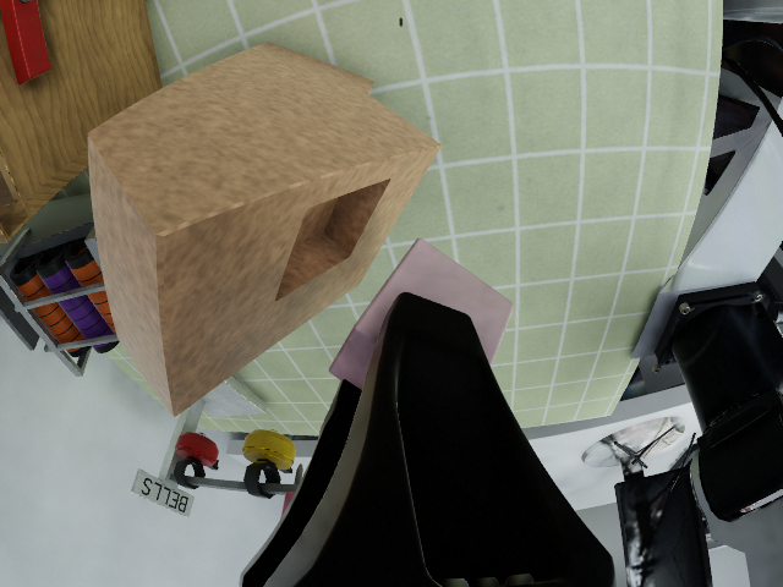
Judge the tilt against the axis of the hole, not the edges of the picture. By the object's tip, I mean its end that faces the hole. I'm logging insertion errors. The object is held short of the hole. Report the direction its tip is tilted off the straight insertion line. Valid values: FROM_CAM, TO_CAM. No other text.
TO_CAM
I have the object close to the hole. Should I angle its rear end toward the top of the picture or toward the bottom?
Bottom
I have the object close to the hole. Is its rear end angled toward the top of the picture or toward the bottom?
Top
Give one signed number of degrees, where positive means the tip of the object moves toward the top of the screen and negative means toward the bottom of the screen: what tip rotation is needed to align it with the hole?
8
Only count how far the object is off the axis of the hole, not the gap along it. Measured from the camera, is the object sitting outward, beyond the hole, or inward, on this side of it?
Inward
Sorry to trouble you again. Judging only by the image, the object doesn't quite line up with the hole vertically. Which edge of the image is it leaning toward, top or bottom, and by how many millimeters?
Bottom, 7.5 mm
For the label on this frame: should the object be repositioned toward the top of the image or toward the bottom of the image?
Top
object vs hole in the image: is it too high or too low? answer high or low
low
